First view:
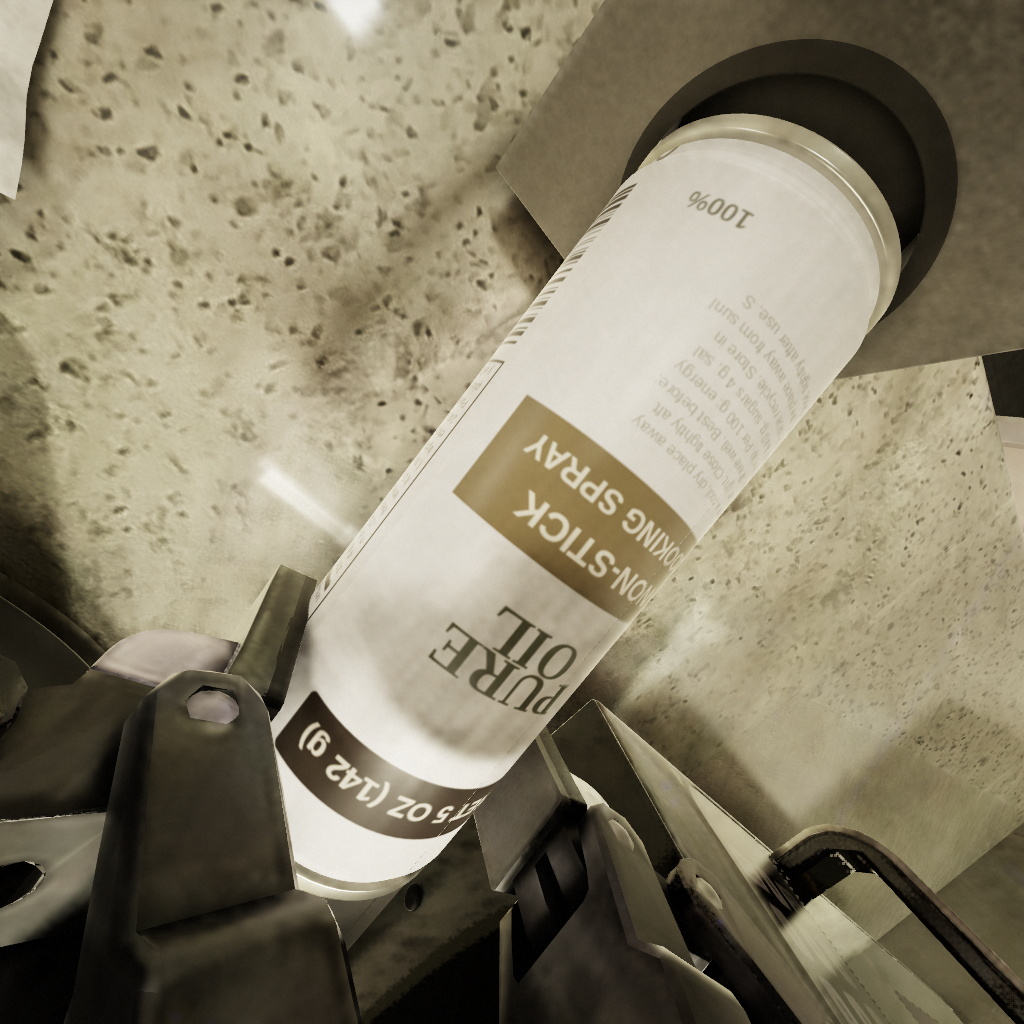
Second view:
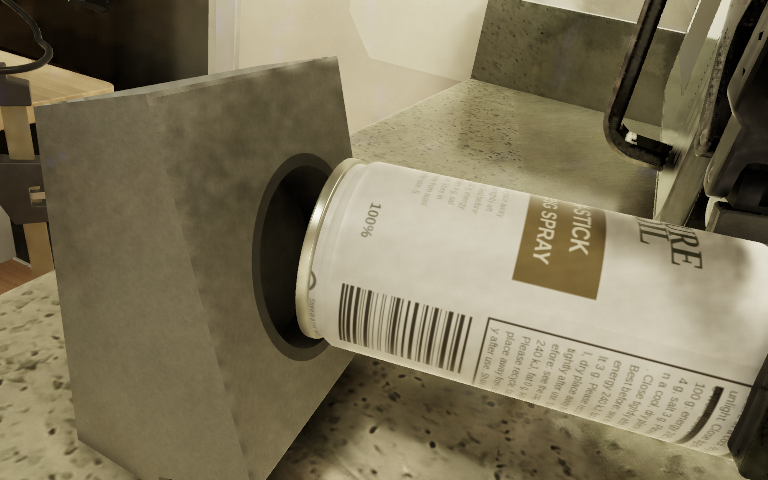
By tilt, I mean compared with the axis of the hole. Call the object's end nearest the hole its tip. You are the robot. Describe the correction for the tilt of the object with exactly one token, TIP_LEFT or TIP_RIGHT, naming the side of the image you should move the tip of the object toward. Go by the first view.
TIP_LEFT

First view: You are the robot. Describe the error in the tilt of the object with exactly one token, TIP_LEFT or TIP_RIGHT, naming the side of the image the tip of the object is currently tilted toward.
TIP_RIGHT

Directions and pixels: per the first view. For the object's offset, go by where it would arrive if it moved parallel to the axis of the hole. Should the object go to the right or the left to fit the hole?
It should go to the left.

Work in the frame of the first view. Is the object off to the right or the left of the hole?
It's off to the right.

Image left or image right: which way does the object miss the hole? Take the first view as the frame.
Image right

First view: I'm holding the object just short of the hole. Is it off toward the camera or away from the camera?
It's off toward the camera.

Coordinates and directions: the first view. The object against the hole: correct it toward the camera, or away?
away

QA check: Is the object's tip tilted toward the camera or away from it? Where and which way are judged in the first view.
The tip is tilted 15° toward the camera.

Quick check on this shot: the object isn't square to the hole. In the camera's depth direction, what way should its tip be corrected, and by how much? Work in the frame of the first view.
Away from the camera, 15°

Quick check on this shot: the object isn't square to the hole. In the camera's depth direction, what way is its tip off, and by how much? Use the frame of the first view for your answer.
Toward the camera, 15°
